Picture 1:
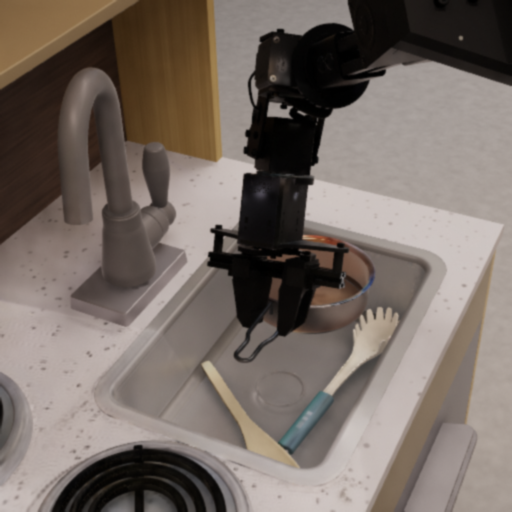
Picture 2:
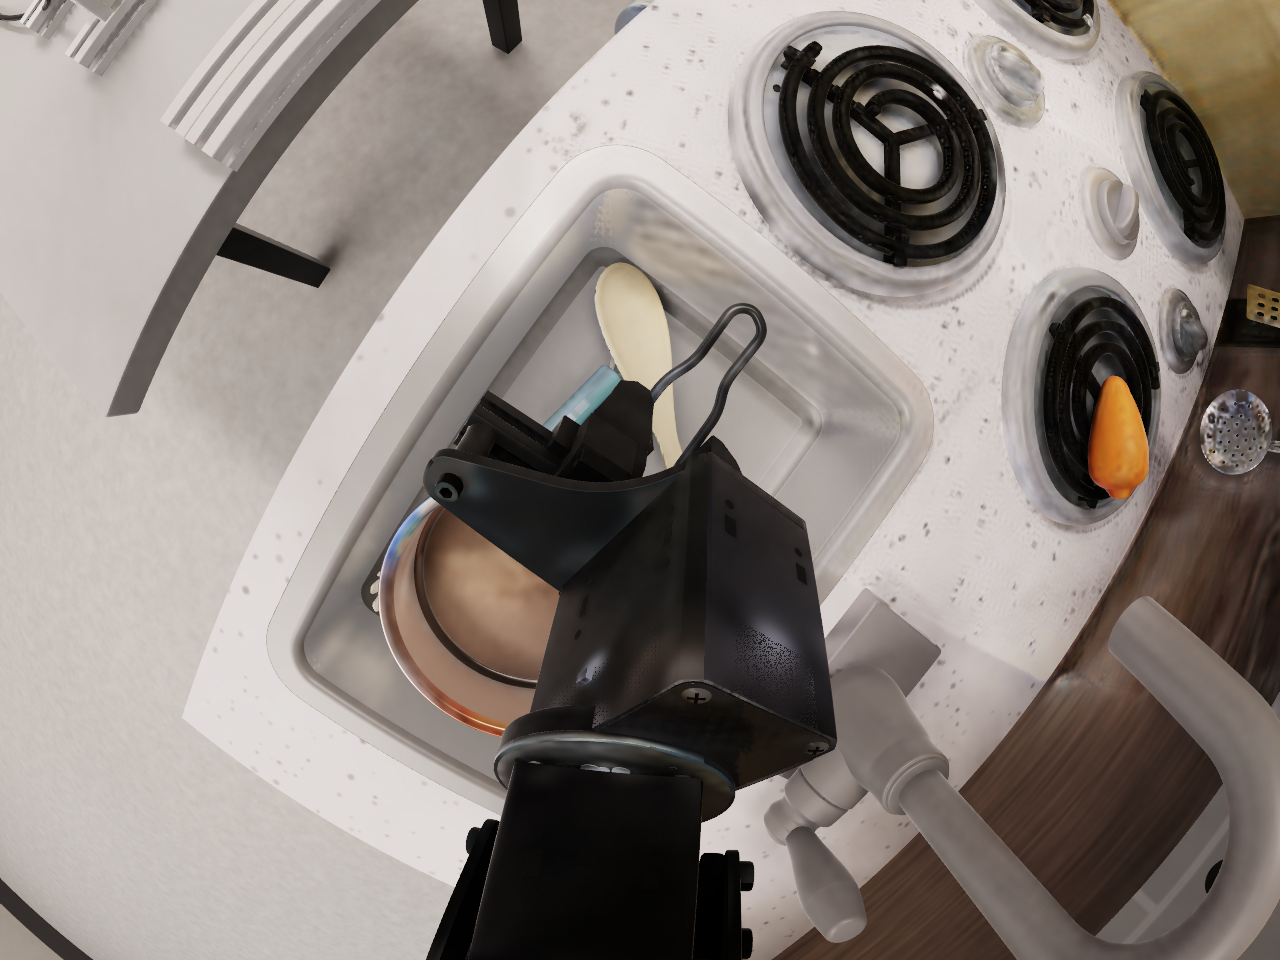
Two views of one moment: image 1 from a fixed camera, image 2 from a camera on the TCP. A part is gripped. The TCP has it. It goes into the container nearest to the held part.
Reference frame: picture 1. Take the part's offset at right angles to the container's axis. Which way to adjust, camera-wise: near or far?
Near.
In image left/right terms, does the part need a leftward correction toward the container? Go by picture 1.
Yes
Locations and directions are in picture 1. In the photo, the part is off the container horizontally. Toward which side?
The right side
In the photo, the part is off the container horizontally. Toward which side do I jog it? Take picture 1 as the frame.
The left side
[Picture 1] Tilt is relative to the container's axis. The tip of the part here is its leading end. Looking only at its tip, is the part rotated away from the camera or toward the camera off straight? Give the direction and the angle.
Toward the camera, 4.9°
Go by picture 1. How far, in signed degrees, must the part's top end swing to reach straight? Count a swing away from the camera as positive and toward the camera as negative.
-4.9°
